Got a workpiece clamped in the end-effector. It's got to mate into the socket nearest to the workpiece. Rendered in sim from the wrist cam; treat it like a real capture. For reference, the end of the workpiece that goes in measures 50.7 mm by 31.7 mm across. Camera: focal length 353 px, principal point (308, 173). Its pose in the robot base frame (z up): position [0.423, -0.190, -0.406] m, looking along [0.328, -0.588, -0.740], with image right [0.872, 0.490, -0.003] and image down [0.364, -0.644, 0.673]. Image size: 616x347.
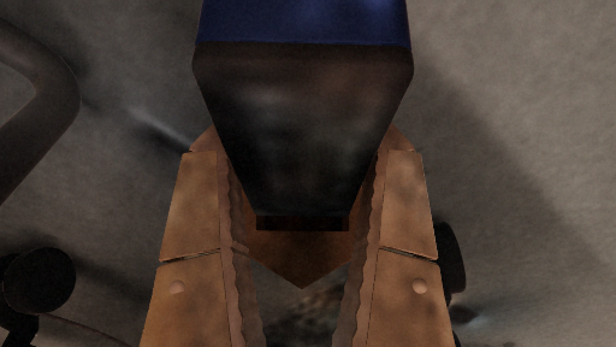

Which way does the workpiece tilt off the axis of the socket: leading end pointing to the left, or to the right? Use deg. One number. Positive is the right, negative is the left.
-1
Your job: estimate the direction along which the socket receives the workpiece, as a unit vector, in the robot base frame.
[0.41, -0.75, -0.51]
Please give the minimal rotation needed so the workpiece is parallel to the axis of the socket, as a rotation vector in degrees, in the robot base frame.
[5, 2, 1]
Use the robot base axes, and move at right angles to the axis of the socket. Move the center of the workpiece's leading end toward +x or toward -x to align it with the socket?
+x
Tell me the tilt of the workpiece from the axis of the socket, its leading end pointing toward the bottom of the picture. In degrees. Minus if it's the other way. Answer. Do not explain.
+6
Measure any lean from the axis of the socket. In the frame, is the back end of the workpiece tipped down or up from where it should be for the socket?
up
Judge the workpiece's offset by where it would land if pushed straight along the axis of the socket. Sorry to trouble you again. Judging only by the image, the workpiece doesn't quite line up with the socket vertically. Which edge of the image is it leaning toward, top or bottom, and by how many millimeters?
Top, 5.3 mm
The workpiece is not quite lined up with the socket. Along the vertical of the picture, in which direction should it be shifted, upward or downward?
Downward
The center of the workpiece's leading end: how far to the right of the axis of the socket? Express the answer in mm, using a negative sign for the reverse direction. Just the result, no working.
-0.4
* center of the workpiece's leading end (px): (302, 189)
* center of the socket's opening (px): (302, 201)
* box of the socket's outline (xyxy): [255, 173, 349, 231]
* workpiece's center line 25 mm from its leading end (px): (302, 171)
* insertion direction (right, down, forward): [-0.01, 0.29, 0.96]
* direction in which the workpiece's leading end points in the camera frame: [-0.02, 0.38, 0.92]
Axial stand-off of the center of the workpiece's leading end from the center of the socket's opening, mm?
Hard to tell from nearly end-on: about 0 to 11 mm. A side view would settle it.
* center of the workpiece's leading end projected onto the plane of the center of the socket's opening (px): (302, 192)
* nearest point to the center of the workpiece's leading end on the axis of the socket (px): (302, 198)
